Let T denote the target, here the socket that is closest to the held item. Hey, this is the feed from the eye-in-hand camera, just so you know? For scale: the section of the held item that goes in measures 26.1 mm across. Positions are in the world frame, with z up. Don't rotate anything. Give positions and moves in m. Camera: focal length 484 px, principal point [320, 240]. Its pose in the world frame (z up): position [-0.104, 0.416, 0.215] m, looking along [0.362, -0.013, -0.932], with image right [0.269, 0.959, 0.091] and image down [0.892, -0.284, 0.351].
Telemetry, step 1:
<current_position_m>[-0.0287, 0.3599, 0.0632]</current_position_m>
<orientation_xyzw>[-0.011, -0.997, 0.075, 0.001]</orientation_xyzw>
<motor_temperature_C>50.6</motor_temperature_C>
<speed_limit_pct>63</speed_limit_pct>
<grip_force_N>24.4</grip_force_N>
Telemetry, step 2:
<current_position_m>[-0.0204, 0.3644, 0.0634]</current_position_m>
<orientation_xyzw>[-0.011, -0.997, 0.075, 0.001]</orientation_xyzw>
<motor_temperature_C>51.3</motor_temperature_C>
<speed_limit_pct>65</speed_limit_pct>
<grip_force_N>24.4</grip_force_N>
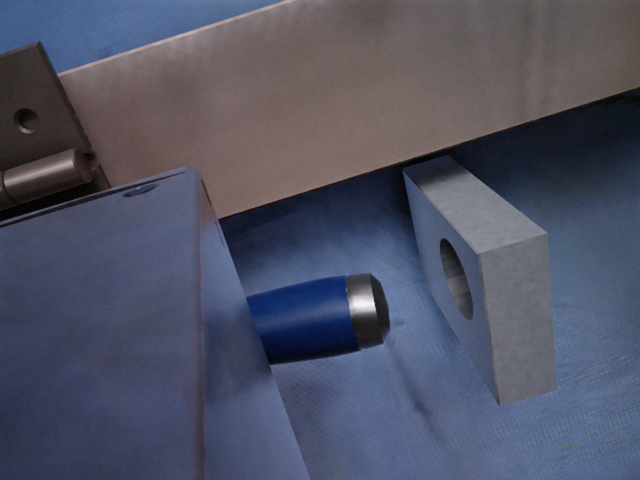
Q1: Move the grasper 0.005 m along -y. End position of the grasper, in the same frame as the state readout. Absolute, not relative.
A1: [-0.0204, 0.3594, 0.0634]

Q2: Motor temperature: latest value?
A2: 51.3 C
